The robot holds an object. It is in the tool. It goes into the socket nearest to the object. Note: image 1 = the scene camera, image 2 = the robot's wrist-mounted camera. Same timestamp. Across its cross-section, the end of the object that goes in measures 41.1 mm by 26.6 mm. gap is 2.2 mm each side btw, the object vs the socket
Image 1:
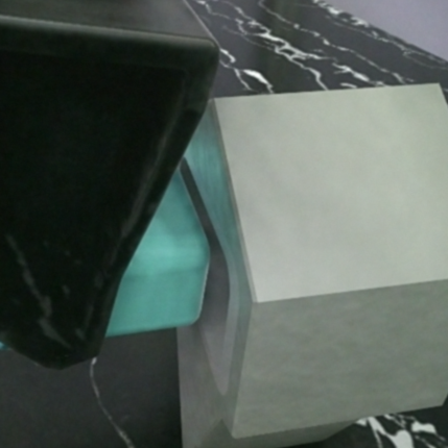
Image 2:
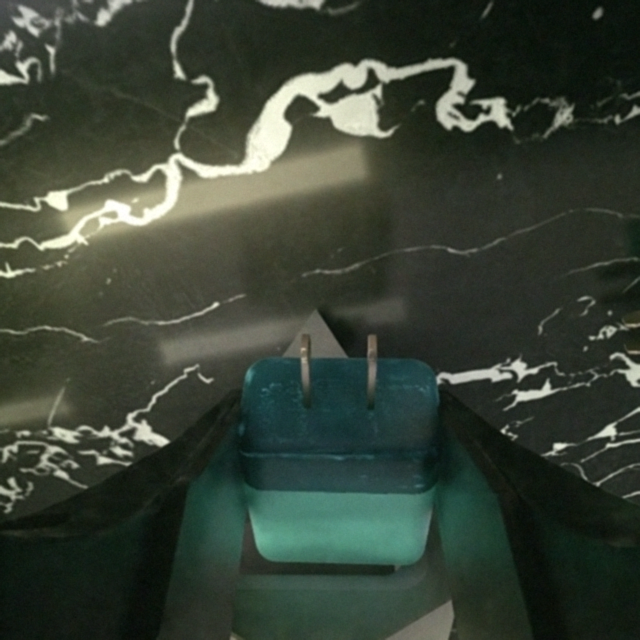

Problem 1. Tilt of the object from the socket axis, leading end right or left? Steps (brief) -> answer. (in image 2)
Leading end at [340, 520]
50 mm back along its center line: [339, 382]
If it were straight, that would be at [346, 373]
The difference has a component of 7.2 px left
At about 4.98 px/mm, that's 7.2 / 4.98 = 1.4 mm
Its rear end leans asin(1.4 / 50) = 2° that way, so its leading end points right
Answer: right
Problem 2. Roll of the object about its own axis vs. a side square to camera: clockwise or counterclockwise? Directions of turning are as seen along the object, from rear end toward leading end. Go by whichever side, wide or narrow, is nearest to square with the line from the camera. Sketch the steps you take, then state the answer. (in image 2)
Across its leading end, its midline runs from [263, 518] to [418, 522]
Square to the camera, that would run from [263, 520] to [418, 520]
So it's rolled about 2° clockwise
Answer: clockwise
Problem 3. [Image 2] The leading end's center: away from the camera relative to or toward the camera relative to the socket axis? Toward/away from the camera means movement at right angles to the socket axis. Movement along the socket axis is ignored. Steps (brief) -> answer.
Image 2: leading end at [340, 520], socket at [312, 518]
Image 1: leading end at [186, 231], socket at [198, 256]
Let g be the gap along the axis, d the offset away from image 2's camera, and s the offset to the right in image 2
s ≈ 7.2 mm
In image 2 it looks -0.6 mm out along the axis: 0.57 g + 0.82 d - 0.03 s = -0.6
In image 1 it looks 2.3 mm out along the axis: 0.98 g + 0.14 d + 0.15 s = 2.3
Solving: g = 1.5 mm, d = -1.5 mm
Answer: toward
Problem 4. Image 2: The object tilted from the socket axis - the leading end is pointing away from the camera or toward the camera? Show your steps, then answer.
Leading end at [340, 520]
50 mm back along its center line: [339, 382]
If it were straight, that would be at [346, 373]
The difference has a component of 8.1 px toward the camera
At about 3.44 px/mm, that's 8.1 / 3.44 = 2.4 mm
Its rear end leans asin(2.4 / 50) = 3° that way, so its leading end points away from the camera
Answer: away
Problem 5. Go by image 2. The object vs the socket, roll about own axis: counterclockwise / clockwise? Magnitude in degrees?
clockwise, 2°
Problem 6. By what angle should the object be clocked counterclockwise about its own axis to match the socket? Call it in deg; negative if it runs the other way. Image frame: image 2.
2
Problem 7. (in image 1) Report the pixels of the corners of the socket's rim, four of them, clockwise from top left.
[181, 146], [232, 274], [219, 379], [176, 244]
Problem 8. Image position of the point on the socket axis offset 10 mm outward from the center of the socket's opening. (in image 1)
[155, 260]
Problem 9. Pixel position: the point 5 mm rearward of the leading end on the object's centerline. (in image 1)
[165, 233]
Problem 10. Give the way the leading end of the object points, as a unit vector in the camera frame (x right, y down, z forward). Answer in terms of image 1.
[0.97, -0.08, 0.21]
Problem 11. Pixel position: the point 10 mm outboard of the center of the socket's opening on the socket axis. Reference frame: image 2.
[311, 493]
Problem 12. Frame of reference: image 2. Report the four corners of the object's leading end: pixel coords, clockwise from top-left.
[268, 477], [415, 480], [422, 568], [257, 563]
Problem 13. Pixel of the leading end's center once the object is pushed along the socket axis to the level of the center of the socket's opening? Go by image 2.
[340, 523]
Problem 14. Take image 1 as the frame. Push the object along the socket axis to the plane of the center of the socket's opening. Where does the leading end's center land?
[192, 231]
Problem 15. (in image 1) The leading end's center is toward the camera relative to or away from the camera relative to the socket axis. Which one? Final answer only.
away
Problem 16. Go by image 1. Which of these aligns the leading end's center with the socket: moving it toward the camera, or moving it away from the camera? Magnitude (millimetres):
toward, 4.4 mm
